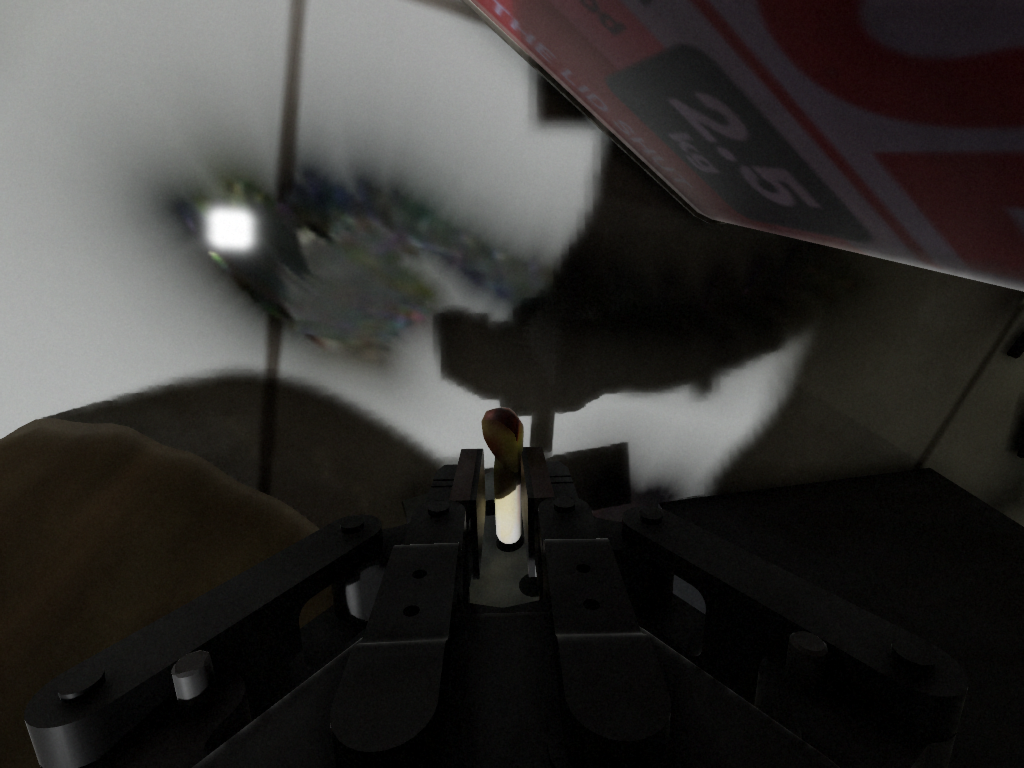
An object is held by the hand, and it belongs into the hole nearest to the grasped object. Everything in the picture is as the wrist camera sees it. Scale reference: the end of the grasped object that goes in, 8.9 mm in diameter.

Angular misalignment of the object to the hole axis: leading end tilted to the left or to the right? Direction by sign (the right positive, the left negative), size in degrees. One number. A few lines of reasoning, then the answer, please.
Leading end at (509, 535)
50 mm back along its center line: (505, 426)
If it were straight, that would be at (488, 409)
The difference has a component of 14.3 px to the right
At about 3.31 px/mm, that's 14.3 / 3.31 = 4.3 mm
Its rear end leans asin(4.3 / 50) = 5° that way, so its leading end points to the left
Answer: -5

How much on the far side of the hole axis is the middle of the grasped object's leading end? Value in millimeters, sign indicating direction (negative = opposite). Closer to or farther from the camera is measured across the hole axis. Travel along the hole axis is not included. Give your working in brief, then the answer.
Leading end at (509, 535), hole at (510, 541)
Gap along the axis ≈ 2.4 mm
Pushed straight in, it lands at (509, 540)
Its miss has a component of 1.2 px further from the camera
Scale that way ≈ 1.96 px/mm
Offset = 1.2 / 1.96 = 0.6 mm
Answer: 0.6

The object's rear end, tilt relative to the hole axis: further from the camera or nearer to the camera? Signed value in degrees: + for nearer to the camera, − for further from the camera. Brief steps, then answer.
If it were straight, the object would be seen about 49° from end-on
It's seen about 38° from end-on
Its rear end leans 49 - 38 = 11° nearer to the camera, so its leading end points further from the camera
Answer: 11

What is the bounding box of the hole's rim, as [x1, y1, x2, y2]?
[496, 532, 524, 551]

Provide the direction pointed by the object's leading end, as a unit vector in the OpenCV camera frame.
[0.02, 0.82, 0.58]

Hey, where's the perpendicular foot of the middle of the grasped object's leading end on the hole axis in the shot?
(509, 536)

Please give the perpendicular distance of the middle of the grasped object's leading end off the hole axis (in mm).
0.6 mm
